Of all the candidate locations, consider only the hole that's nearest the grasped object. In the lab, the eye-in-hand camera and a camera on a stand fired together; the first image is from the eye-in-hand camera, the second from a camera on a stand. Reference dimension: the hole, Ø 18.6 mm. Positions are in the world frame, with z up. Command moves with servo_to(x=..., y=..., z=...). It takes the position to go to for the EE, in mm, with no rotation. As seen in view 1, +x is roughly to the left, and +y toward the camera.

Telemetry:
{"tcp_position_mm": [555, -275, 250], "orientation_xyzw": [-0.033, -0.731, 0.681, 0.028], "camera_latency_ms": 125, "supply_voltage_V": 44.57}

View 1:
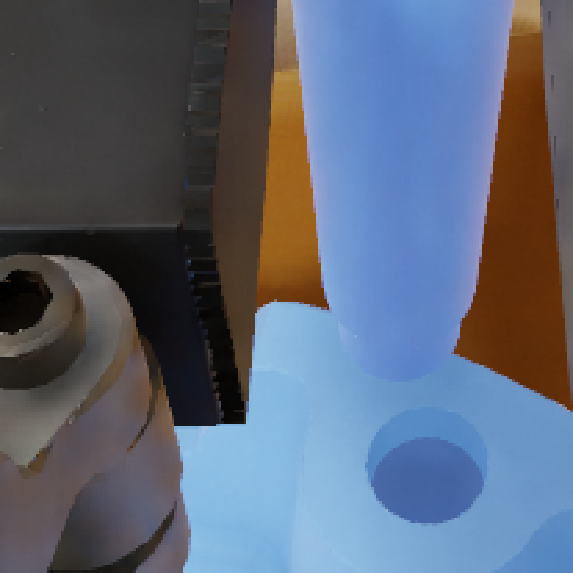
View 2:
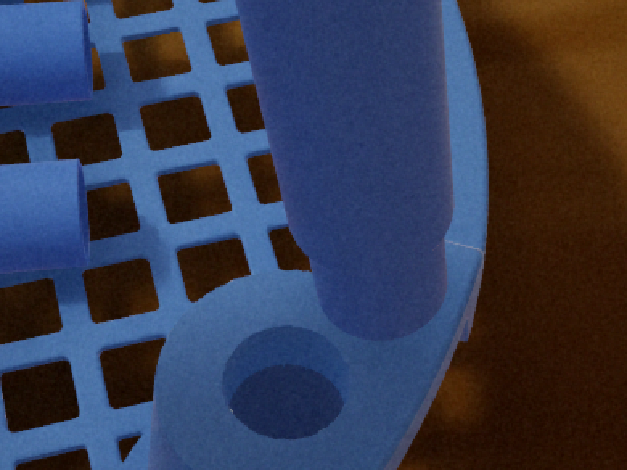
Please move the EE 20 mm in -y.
servo_to(x=555, y=-295, z=250)
